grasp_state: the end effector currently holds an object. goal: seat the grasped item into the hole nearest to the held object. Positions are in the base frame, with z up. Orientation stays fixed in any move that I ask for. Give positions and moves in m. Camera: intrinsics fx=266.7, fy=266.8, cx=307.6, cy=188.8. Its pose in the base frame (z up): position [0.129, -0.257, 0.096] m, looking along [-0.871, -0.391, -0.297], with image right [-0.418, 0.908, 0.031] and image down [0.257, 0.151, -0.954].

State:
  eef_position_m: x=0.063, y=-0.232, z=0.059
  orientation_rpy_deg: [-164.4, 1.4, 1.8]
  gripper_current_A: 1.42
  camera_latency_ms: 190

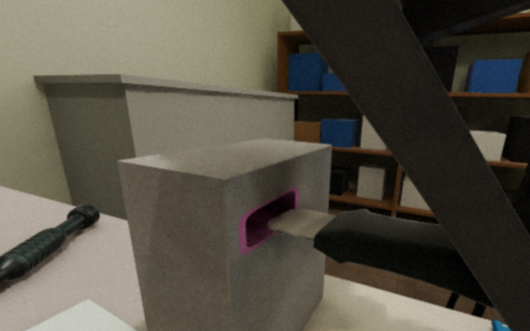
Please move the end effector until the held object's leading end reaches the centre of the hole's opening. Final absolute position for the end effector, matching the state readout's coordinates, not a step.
x=0.063, y=-0.234, z=0.059
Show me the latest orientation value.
[-164.4, 1.4, 1.8]
